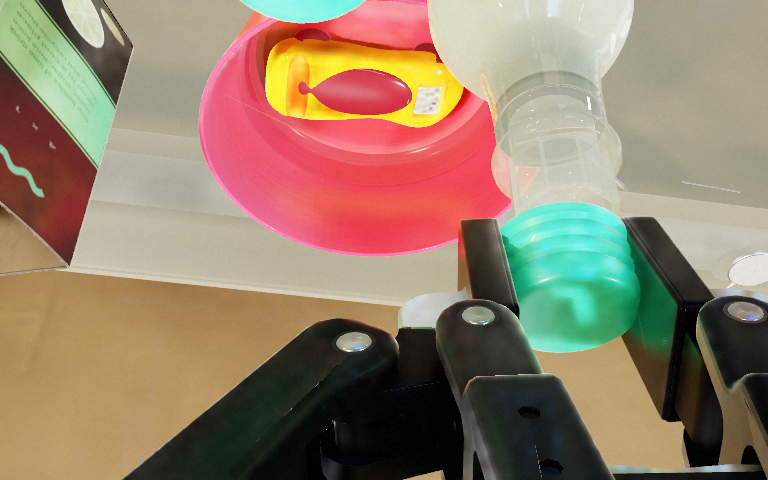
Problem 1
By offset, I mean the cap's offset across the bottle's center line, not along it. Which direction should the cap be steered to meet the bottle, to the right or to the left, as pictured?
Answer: It should be steered to the right.
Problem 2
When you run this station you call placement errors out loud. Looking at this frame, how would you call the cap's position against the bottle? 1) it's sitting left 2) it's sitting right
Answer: 1
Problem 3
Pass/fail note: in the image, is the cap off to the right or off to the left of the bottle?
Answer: Off to the left
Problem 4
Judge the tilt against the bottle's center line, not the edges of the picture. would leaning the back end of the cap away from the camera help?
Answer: no
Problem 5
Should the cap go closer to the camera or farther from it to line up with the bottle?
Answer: Closer
